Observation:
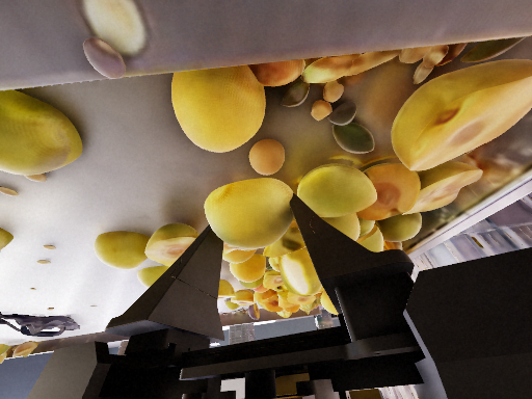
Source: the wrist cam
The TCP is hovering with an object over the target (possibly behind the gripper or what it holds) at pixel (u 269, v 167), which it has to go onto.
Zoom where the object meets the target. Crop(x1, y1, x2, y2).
crop(180, 130, 310, 260)
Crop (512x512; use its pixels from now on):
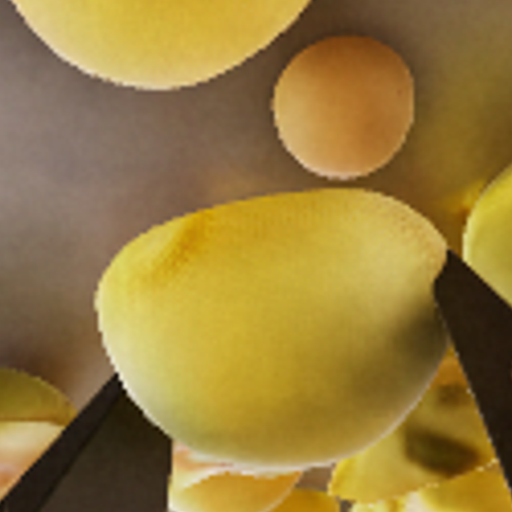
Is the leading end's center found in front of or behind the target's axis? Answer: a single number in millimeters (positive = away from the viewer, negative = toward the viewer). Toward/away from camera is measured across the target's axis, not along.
5.3
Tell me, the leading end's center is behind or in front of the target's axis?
behind
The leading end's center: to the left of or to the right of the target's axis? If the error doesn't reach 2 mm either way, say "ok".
left
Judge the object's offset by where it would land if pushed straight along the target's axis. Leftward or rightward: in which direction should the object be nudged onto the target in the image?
Rightward
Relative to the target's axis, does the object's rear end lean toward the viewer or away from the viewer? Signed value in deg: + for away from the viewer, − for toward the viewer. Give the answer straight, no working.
0
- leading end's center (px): (278, 297)
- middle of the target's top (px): (352, 148)
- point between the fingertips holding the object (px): (291, 315)
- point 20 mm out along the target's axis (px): (367, 221)
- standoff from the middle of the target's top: 30.7 mm
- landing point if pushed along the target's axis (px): (267, 179)
